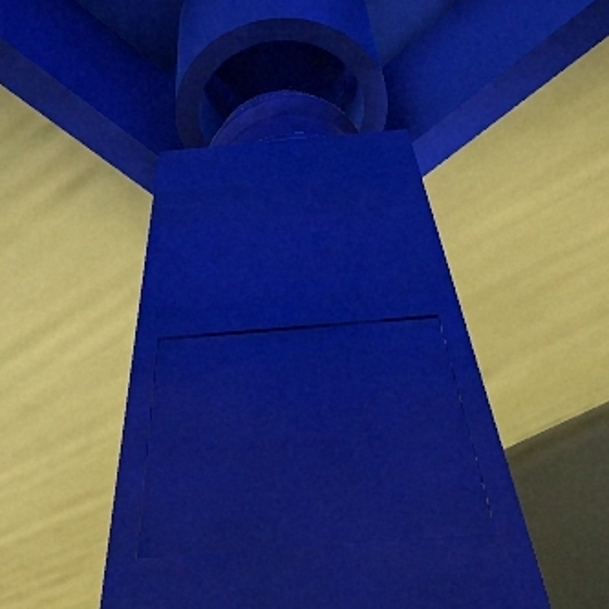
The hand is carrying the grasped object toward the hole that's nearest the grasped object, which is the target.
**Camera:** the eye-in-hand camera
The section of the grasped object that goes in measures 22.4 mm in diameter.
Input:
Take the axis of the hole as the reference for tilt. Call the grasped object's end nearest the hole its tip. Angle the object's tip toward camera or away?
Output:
toward

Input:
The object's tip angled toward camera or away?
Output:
away

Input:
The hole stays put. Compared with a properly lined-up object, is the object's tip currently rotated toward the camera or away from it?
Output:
The tip is rotated 7° away from the camera.

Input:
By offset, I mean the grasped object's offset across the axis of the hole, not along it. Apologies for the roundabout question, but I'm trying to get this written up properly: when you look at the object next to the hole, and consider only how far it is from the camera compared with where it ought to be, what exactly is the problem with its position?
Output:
It's too far from the camera

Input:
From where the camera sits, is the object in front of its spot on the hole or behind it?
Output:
behind

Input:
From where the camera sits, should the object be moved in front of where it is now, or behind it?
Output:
in front
